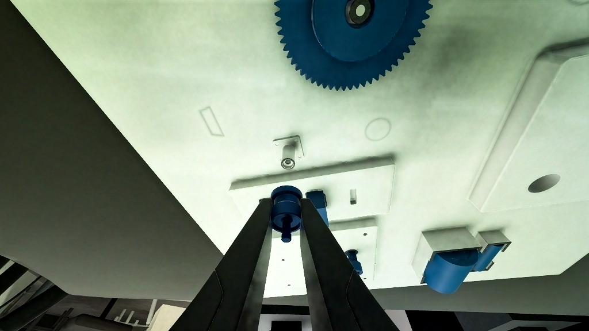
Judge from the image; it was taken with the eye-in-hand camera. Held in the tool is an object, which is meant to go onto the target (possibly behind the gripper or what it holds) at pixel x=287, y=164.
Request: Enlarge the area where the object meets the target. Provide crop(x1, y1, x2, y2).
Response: crop(210, 110, 360, 260)
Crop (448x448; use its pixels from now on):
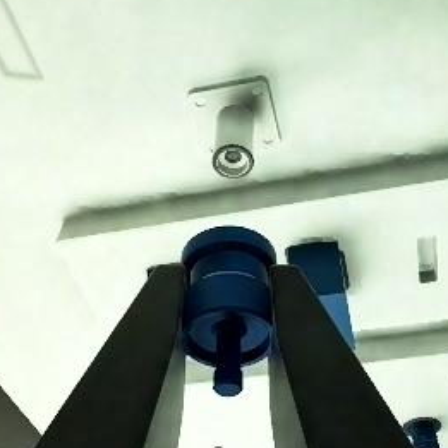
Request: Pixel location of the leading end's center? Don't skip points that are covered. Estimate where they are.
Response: (229,257)
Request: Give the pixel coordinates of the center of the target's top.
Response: (232,163)
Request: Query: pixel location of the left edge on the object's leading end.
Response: (181,256)
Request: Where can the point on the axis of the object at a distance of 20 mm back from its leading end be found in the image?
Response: (227,372)
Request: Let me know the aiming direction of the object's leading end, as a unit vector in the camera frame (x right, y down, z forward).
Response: [-0.02, -0.61, 0.79]
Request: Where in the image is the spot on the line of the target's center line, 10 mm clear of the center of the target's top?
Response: (231,195)
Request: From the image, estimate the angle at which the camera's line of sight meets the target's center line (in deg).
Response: 37°
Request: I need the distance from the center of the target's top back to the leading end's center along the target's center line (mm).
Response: 29.0 mm
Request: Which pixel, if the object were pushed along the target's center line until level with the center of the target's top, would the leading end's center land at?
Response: (234,149)
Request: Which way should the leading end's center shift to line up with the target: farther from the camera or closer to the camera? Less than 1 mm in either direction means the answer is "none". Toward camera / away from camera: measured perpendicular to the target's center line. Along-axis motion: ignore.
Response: Farther
